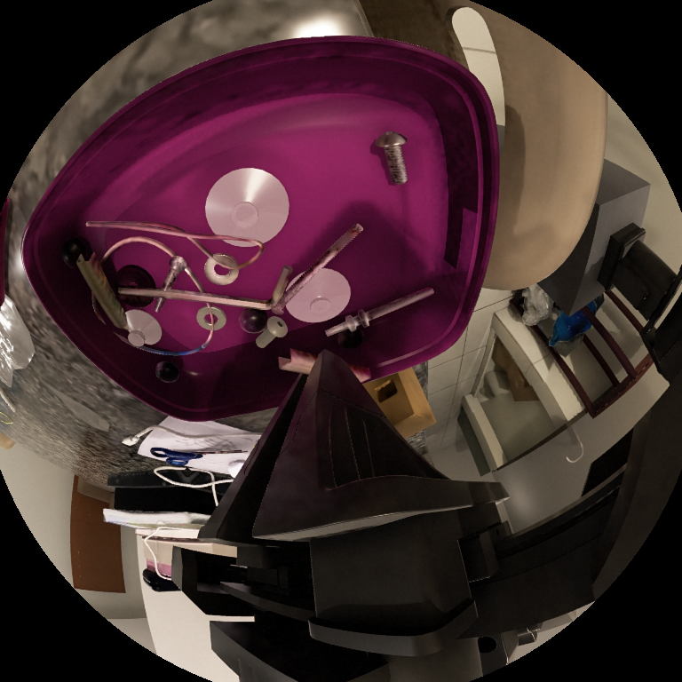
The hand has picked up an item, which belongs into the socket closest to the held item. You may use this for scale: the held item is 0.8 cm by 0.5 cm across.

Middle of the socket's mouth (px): [385, 390]
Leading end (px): [364, 376]
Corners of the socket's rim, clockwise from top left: [374, 389], [392, 377], [398, 392], [379, 403]
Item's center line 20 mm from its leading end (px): [335, 370]
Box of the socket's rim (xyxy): [374, 377, 398, 403]
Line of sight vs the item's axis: 39°
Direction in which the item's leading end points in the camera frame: [0.68, 0.23, 0.70]
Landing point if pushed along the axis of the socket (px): [387, 387]
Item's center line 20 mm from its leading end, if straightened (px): [336, 362]
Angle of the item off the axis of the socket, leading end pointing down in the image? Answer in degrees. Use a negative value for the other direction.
-9
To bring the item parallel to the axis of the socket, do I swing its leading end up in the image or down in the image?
Down
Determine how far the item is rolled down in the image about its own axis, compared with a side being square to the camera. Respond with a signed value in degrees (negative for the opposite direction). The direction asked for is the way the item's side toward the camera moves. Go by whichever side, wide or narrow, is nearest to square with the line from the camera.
-30
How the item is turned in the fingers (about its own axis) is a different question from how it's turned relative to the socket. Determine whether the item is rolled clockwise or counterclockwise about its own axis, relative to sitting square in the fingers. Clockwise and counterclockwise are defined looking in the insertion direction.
Clockwise
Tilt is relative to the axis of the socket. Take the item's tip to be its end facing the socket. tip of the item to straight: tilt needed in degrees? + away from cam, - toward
-4°
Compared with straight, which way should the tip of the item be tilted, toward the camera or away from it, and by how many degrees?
Toward the camera, 4°
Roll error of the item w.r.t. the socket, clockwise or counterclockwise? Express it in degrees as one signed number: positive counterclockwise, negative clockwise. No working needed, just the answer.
-11
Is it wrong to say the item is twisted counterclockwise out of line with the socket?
Yes
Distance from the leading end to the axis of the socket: 1.8 mm
